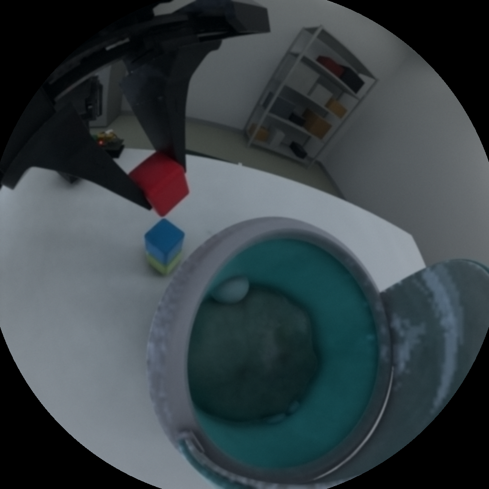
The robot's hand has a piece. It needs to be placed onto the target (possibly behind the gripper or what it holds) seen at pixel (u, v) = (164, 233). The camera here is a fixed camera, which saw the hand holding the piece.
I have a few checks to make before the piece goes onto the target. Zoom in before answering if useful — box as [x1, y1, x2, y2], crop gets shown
[100, 130, 230, 260]
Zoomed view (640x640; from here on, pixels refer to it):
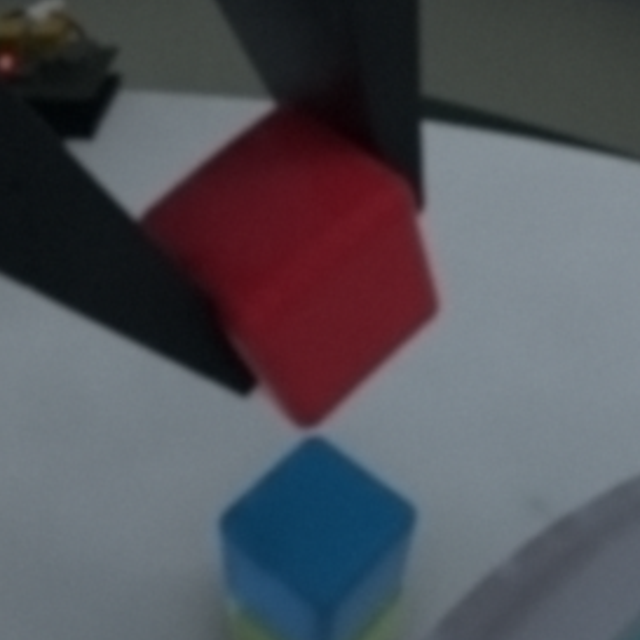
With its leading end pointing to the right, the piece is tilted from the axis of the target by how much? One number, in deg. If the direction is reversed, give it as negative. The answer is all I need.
19
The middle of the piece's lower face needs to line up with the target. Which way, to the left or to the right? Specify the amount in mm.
Right, 2.1 mm
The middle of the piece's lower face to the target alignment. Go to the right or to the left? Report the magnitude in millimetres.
Right, 2.1 mm
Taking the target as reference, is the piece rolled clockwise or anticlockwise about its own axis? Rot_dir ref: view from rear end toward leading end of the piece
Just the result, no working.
Clockwise
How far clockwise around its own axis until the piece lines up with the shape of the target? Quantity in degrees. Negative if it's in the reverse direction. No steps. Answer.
-8
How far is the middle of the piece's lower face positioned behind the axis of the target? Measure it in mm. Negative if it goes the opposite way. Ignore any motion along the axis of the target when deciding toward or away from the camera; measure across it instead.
4.5
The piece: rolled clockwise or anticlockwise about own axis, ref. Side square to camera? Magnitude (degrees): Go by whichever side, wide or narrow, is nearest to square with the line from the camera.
Anticlockwise, 17 degrees
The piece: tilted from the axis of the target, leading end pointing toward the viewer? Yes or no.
No
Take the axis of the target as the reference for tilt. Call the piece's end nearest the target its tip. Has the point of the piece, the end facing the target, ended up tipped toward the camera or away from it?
Away from it
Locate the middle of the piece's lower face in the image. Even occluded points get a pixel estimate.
[320, 323]
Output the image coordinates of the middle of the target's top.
[318, 510]
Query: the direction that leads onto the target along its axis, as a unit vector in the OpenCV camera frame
[-0.40, 0.50, 0.77]
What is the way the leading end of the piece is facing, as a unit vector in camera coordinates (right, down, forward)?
[-0.11, 0.30, 0.95]
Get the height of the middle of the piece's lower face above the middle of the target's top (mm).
38.2 mm
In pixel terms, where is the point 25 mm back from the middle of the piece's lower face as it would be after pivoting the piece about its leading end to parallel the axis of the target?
[340, 170]
